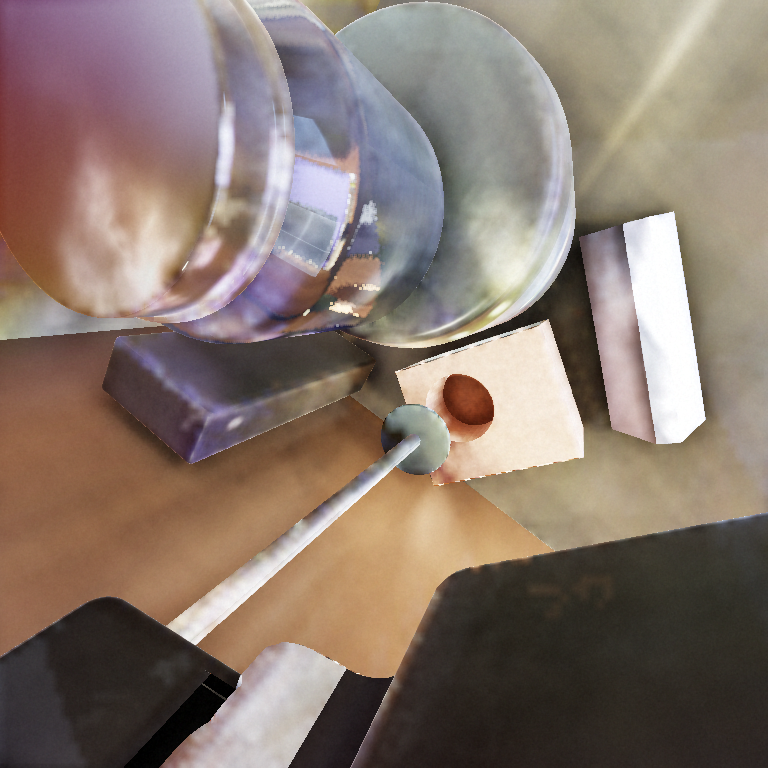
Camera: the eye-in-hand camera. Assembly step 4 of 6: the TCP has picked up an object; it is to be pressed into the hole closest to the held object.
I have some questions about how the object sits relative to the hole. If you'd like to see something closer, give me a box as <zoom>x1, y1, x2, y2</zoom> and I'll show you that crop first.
<zoom>310, 280, 660, 630</zoom>
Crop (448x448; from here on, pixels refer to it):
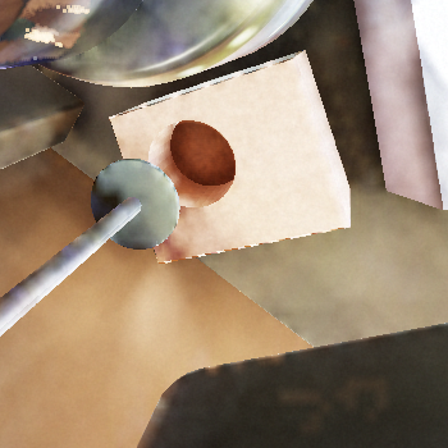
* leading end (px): [135, 203]
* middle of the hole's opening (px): [190, 164]
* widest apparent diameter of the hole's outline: 91 px
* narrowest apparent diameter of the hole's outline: 84 px
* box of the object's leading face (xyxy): [92, 157, 180, 247]
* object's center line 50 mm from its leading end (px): [52, 272]
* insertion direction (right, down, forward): [0.39, -0.18, 0.90]
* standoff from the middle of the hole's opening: 33.7 mm
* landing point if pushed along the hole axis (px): [168, 174]
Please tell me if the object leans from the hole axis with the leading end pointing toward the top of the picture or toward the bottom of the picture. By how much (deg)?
0 degrees
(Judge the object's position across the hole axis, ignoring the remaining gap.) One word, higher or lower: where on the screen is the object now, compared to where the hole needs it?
lower
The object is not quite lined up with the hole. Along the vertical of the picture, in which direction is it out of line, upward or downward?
Downward
